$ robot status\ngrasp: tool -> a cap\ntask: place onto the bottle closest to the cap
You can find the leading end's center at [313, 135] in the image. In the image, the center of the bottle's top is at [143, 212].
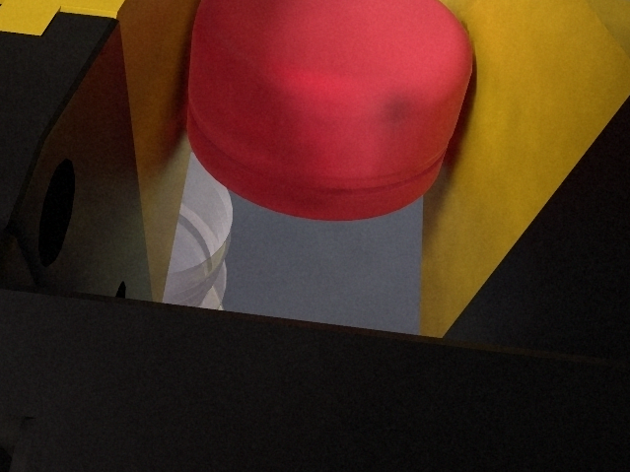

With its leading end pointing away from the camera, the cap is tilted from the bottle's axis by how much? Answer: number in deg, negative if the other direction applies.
-5

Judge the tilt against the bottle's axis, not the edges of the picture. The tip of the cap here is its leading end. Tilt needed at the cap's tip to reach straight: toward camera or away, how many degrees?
Away, 5°

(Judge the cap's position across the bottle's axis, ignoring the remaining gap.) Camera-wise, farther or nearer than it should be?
Nearer
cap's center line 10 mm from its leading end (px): [326, 66]
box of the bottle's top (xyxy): [50, 147, 232, 289]
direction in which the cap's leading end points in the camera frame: [-0.09, 0.79, 0.61]
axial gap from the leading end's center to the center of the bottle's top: 30.9 mm
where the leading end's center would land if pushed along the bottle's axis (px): [248, 277]
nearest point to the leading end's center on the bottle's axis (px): [184, 61]
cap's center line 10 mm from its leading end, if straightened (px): [341, 74]
